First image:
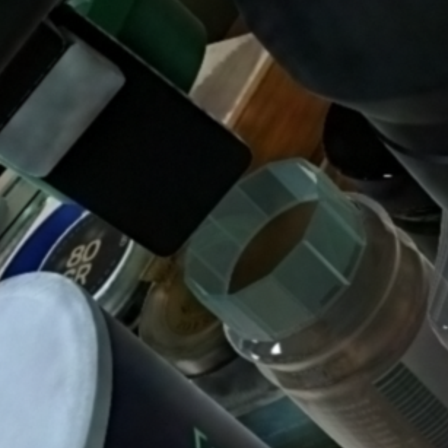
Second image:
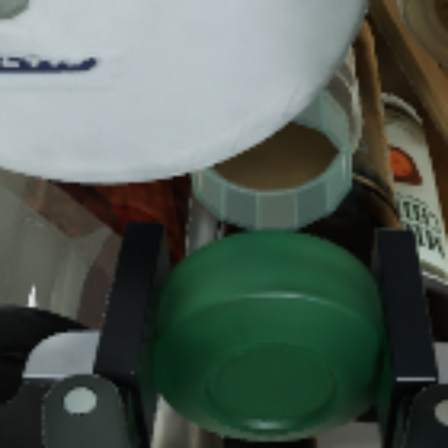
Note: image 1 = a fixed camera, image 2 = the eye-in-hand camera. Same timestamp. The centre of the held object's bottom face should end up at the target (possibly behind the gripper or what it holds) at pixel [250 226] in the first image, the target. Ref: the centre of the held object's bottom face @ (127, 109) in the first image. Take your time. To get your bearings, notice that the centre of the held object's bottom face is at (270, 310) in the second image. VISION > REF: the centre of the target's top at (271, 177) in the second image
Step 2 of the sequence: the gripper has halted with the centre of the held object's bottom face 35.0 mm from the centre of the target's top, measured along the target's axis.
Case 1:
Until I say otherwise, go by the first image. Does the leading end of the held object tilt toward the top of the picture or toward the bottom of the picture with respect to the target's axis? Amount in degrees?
up, 5.3°

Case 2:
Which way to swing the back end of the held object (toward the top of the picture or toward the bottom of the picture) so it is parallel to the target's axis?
up

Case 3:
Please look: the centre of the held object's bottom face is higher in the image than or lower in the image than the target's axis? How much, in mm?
lower, 0.2 mm

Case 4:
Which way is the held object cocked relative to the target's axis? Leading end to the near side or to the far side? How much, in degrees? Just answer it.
near side, 0.3°
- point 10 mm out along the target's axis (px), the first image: (217, 194)
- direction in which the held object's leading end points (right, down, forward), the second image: [-0.05, -0.61, 0.79]
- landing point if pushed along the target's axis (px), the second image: (268, 176)
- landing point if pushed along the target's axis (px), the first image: (250, 227)
